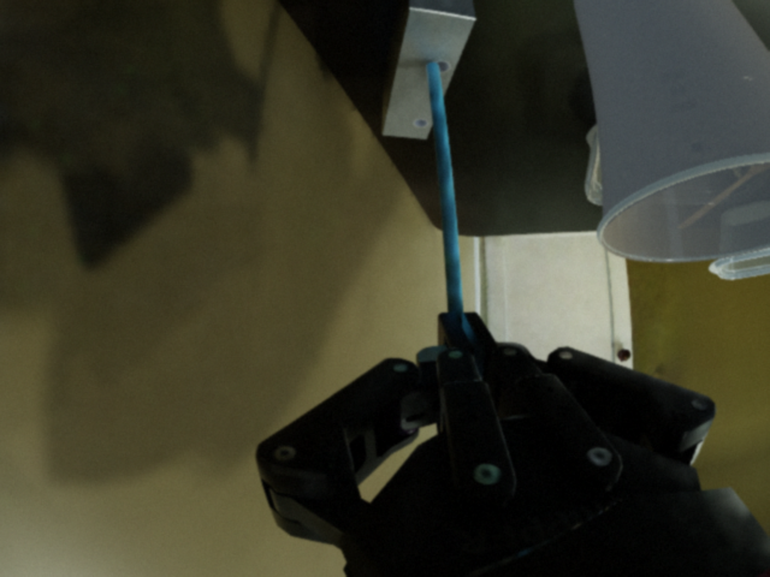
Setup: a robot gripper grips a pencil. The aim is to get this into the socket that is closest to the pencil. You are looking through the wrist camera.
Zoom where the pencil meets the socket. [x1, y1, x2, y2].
[370, 10, 500, 140]
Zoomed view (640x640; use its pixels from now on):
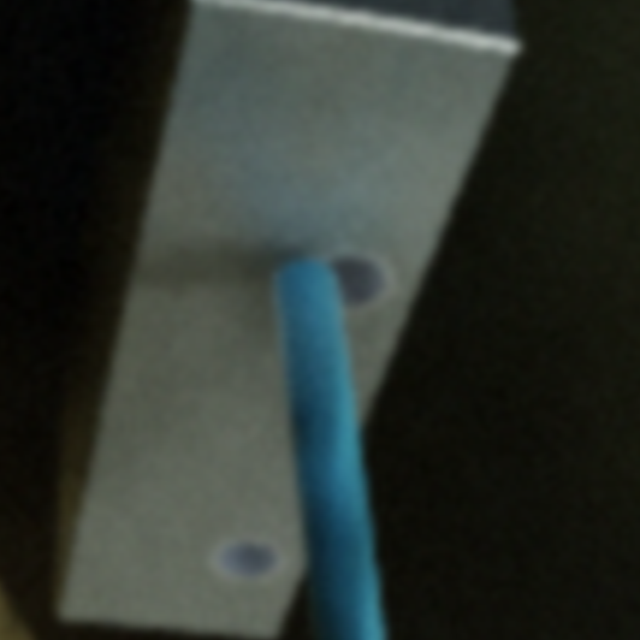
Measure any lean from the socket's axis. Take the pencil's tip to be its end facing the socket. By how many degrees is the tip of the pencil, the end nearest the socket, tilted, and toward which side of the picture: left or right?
3° to the left
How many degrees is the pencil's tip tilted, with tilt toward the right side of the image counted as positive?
-3°
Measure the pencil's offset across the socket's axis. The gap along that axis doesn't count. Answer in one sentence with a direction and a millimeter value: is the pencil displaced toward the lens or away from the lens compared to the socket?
It is displaced 3.0 mm toward the lens.
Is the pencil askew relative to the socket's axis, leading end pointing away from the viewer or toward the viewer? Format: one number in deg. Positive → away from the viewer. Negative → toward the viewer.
-5
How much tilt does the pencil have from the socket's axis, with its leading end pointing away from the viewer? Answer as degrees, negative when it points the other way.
-5
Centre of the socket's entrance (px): x=348, y=282
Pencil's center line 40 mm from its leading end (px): x=341, y=578
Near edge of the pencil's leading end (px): x=302, y=255
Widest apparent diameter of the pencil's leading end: 64 px
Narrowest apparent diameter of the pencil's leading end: 38 px
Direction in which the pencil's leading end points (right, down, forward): [-0.04, -0.99, 0.11]
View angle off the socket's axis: 47 deg
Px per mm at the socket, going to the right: 9.0
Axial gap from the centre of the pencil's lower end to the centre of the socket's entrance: 1.3 mm
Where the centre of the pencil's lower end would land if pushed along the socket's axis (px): x=303, y=265
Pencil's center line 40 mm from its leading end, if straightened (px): x=317, y=561
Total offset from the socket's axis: 5.6 mm
